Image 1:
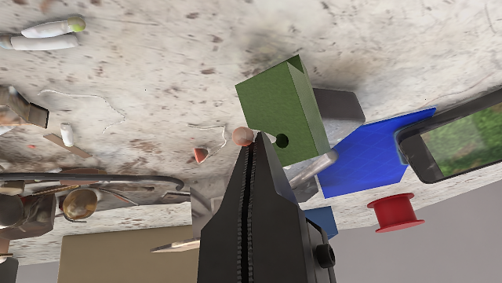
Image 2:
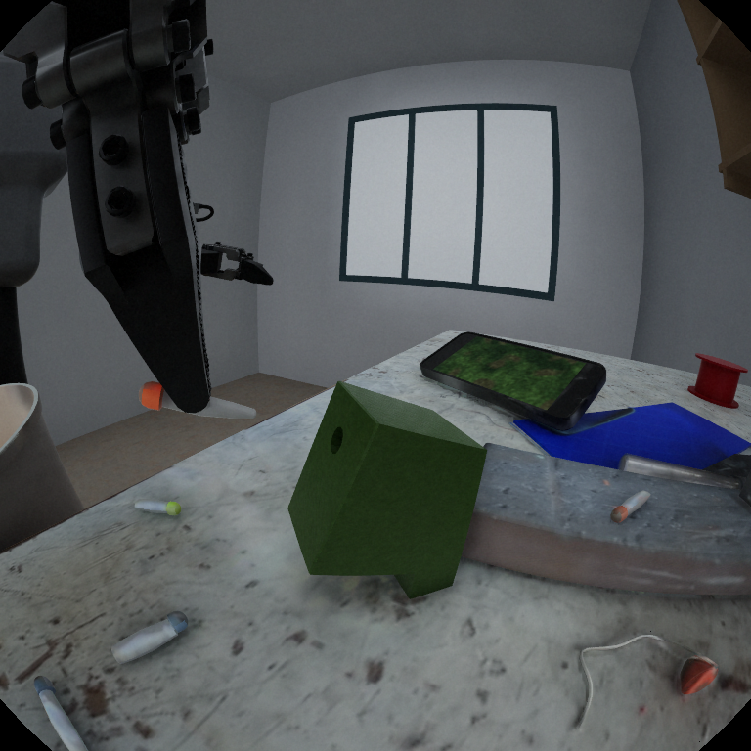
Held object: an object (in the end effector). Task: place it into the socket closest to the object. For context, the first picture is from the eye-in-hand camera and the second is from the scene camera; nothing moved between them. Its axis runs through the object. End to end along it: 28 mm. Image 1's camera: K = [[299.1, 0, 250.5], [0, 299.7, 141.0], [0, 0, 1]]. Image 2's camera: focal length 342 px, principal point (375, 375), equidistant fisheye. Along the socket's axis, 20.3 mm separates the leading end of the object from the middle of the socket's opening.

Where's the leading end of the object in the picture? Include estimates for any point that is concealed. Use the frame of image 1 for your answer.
(273, 140)

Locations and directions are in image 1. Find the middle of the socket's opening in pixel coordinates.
(281, 140)

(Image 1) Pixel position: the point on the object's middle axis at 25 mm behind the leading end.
(242, 134)

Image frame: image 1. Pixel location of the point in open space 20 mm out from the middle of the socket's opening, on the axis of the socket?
(265, 142)

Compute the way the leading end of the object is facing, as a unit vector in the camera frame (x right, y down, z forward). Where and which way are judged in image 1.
[0.45, 0.06, 0.89]

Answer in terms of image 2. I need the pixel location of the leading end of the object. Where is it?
(255, 413)

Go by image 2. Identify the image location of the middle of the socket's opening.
(336, 440)

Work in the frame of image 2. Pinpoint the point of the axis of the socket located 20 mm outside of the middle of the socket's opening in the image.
(257, 420)

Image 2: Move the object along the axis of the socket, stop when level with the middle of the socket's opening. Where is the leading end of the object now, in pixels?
(333, 433)

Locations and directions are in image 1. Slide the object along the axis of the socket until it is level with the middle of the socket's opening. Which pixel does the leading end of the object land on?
(288, 138)

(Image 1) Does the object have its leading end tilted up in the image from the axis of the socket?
no

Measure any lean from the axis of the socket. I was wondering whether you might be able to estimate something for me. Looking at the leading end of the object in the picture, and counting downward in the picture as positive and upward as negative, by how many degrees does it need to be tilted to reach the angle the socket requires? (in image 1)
-5.7°

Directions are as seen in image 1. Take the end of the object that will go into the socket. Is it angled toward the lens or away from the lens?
Toward the lens

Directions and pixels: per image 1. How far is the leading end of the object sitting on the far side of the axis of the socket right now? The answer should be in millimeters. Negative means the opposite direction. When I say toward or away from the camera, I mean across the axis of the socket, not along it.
-3.2

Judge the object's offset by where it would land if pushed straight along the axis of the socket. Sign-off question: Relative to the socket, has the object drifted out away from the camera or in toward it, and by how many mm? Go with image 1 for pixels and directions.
In toward the camera, 3.2 mm

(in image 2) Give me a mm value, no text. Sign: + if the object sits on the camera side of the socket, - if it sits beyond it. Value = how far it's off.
-2.9

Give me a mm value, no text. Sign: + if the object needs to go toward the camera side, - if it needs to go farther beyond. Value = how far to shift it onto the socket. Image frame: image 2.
2.9
